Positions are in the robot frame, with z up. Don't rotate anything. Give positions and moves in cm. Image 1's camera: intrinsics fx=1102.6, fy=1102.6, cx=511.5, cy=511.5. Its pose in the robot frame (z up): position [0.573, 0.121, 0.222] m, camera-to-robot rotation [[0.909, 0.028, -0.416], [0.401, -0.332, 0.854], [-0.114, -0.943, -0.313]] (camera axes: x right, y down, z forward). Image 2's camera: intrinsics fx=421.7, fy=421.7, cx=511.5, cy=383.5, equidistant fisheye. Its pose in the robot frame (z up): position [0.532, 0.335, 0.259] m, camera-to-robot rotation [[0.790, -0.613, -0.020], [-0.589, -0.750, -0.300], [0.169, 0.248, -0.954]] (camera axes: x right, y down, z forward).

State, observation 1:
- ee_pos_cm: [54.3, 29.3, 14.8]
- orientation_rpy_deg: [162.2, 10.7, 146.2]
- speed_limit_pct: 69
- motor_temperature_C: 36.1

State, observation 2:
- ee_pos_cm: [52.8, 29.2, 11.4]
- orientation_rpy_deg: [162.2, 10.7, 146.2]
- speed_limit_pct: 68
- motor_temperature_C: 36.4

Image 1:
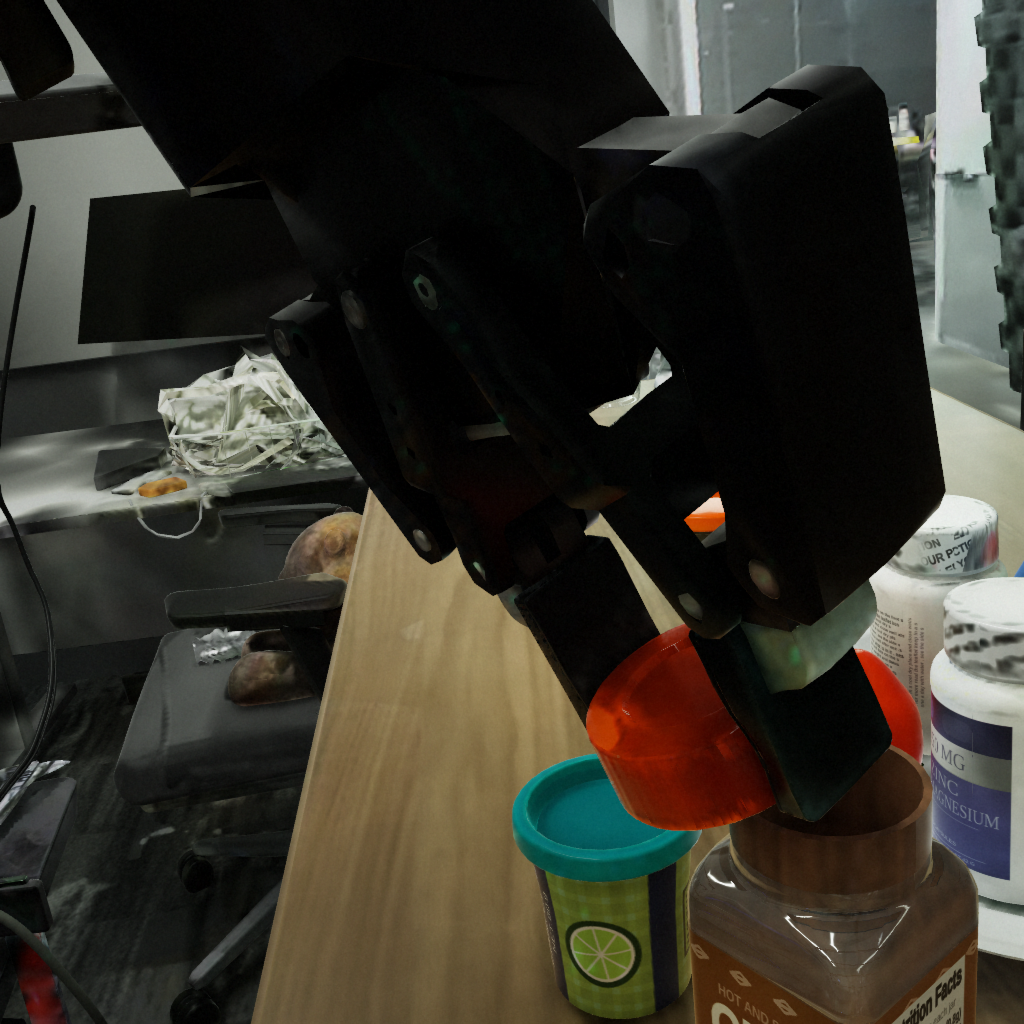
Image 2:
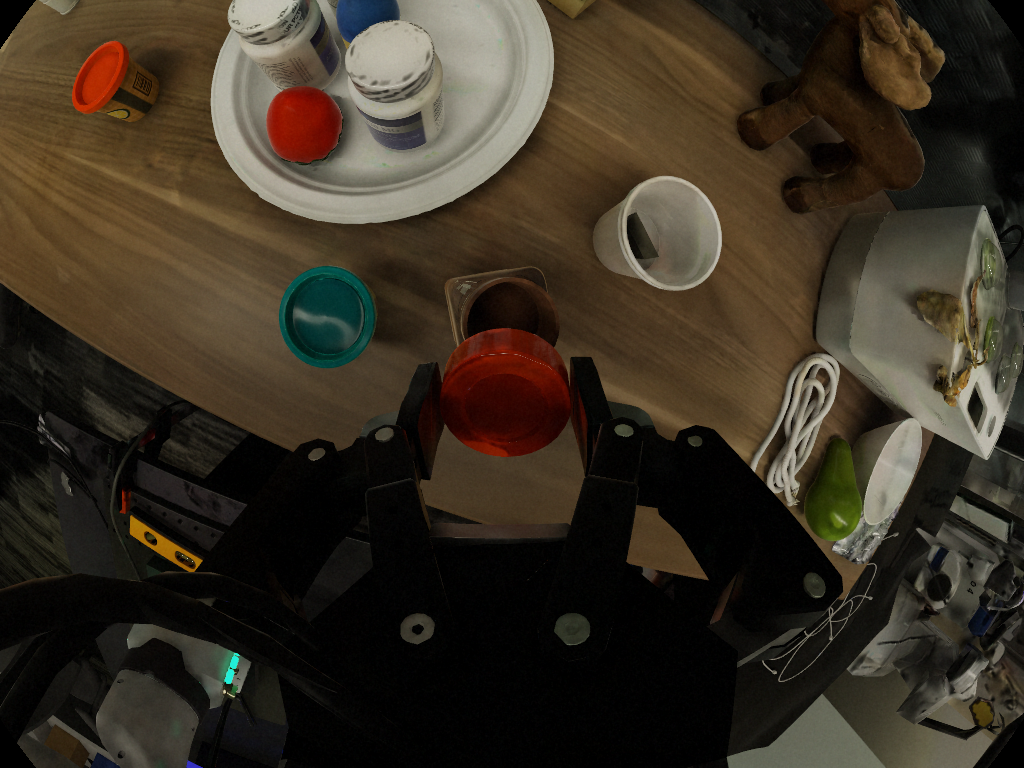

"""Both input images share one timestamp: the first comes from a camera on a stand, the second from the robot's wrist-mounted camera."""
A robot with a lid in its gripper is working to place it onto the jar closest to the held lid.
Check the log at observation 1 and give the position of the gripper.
[54.3, 29.3, 14.8]
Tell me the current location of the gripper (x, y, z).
[52.8, 29.2, 11.4]
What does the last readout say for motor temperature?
36.4 C
